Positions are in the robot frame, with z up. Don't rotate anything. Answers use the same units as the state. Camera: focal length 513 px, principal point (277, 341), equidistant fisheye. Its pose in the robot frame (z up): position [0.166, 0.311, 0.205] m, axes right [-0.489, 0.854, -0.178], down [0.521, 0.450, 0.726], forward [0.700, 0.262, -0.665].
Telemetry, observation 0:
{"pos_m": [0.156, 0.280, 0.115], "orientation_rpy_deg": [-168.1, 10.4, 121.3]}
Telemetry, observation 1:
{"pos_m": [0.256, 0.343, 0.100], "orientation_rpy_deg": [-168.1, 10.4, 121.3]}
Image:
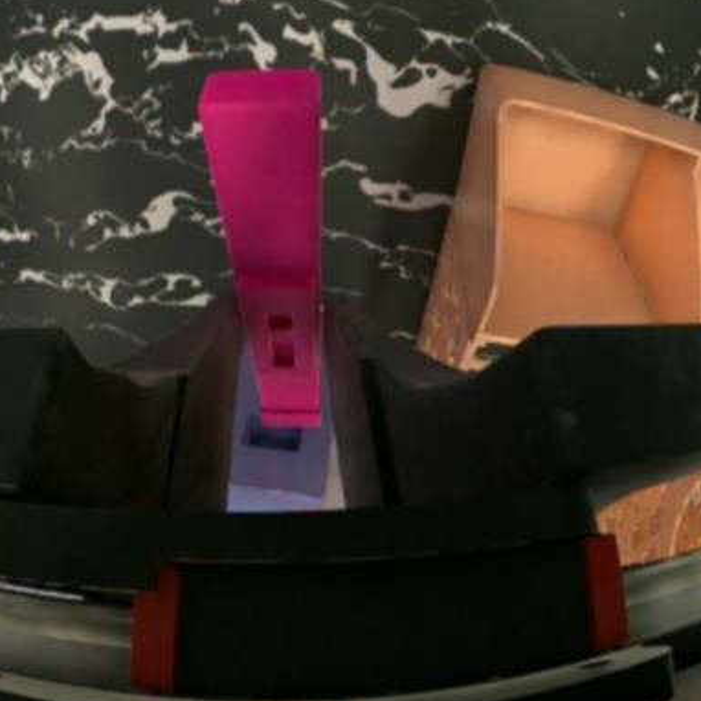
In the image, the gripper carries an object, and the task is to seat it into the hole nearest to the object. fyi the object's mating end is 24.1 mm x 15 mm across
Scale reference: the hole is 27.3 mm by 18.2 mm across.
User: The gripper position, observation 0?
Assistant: [0.156, 0.280, 0.115]

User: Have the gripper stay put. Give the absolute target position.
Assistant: [0.256, 0.343, 0.100]
